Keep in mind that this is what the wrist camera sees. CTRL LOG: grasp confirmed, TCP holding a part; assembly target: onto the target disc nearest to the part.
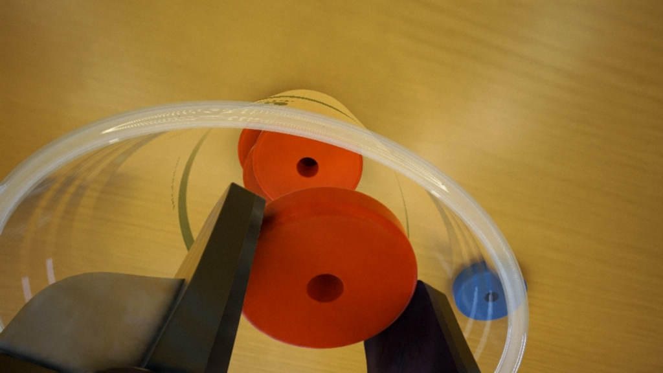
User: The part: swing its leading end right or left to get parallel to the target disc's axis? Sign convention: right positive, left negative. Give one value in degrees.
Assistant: 4

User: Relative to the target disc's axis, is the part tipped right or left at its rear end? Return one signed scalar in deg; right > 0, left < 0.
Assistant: 4
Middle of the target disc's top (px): (307, 167)
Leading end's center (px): (323, 259)
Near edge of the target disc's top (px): (312, 113)
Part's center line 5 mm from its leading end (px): (324, 274)
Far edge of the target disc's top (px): (303, 214)
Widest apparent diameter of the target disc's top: 110 px
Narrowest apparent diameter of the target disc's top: 100 px
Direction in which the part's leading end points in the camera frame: [-0.06, -0.47, 0.88]
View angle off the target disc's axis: 25°
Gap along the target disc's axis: 47.4 mm
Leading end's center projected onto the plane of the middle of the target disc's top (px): (327, 168)
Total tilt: 4°
